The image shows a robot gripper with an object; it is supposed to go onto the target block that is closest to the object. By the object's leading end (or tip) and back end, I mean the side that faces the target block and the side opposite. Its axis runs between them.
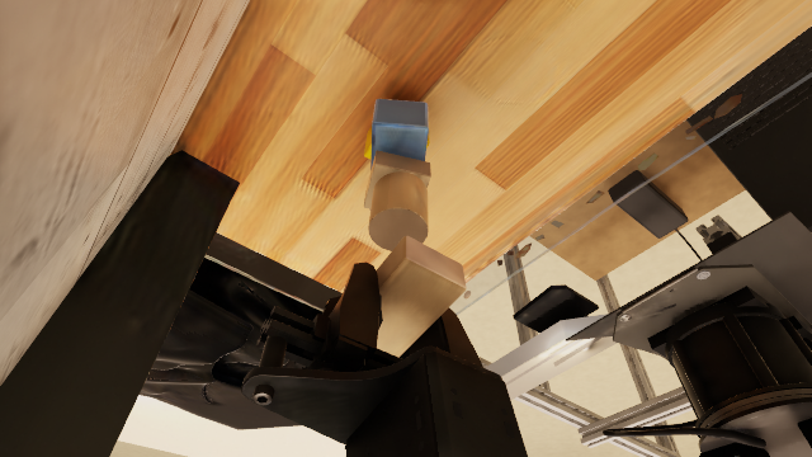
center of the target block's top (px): (398, 231)
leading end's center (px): (394, 295)
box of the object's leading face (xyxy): [331, 232, 464, 346]
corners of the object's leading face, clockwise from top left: (405, 232), (464, 263), (385, 346), (331, 323)
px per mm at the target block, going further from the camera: 1.5
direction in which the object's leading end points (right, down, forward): [0.00, -0.58, 0.81]
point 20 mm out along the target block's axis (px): (396, 261)
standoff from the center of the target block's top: 36.5 mm
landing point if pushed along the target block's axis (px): (397, 237)

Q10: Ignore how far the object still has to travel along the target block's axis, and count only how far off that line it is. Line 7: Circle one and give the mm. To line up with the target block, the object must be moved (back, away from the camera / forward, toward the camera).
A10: Forward, toward the camera, 3.8 mm

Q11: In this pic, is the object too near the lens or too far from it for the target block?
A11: Too far

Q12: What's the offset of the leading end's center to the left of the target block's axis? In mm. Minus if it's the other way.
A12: 0.3

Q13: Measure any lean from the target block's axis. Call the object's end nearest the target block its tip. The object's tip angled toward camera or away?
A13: away

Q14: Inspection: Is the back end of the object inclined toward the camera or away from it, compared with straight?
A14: The back end is inclined 7° toward the camera.
